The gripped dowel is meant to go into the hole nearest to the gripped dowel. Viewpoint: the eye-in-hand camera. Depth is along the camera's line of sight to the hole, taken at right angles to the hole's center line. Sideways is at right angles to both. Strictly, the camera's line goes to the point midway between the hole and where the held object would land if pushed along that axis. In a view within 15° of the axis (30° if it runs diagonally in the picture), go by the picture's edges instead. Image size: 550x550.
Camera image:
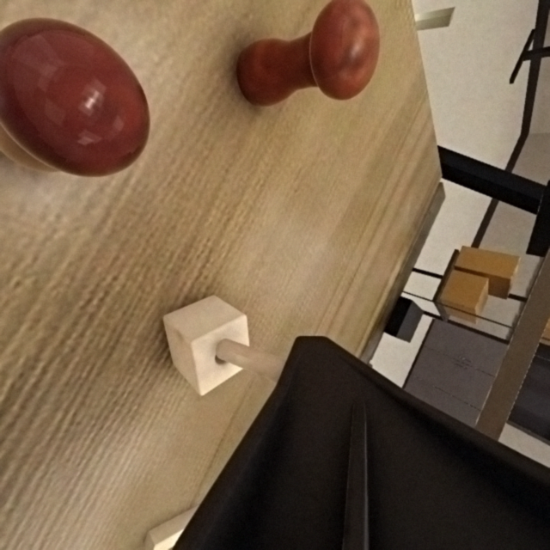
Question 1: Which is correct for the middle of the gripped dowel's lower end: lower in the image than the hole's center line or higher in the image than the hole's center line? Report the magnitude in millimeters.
1.6 mm higher

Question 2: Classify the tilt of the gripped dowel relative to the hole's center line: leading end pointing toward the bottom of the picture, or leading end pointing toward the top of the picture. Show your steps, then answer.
Leading end at [223, 348]
20 mm back along its center line: [257, 361]
If it were straight, that would be at [252, 372]
The difference has a component of 11.9 px toward the top of the picture
At about 2.68 px/mm, that's 11.9 / 2.68 = 4.4 mm
Its tail end leans asin(4.4 / 20) = 13° that way, so its leading end points toward the bottom of the picture
Final answer: down

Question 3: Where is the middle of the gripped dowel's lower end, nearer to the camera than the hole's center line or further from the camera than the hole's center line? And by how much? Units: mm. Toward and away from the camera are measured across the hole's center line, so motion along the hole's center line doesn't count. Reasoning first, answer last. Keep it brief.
Leading end at [223, 348], hole at [225, 355]
Gap along the axis ≈ 1.4 mm
Pushed straight in, it lands at [221, 346]
Its miss has a component of 8.5 px nearer to the camera
Scale that way ≈ 1.51 px/mm
Offset = 8.5 / 1.51 = 5.6 mm
Final answer: 5.6 mm nearer

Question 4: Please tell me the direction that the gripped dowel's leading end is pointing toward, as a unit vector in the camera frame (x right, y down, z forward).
[-0.79, -0.10, 0.60]

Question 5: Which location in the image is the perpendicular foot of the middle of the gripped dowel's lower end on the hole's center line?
[227, 356]
